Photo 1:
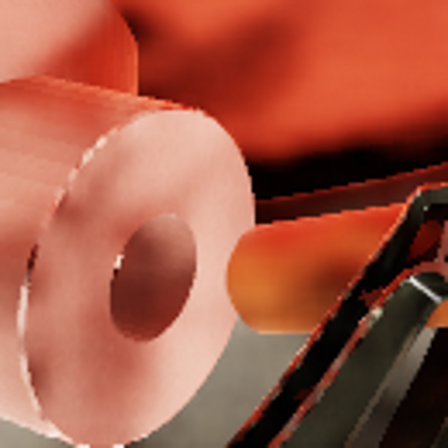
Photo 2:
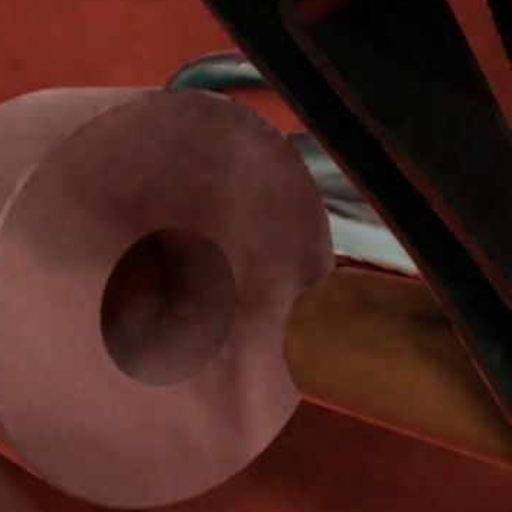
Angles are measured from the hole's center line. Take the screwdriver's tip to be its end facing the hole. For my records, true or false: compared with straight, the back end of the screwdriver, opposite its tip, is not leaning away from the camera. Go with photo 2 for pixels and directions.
False
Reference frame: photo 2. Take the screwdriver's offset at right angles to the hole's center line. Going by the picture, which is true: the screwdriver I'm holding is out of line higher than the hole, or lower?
higher
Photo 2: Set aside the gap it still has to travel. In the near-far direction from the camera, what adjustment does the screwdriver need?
Move it nearer the camera.
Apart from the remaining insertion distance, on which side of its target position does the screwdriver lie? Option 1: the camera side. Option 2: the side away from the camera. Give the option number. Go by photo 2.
2
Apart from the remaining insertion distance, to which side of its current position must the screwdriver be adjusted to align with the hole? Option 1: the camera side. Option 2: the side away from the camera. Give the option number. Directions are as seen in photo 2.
1
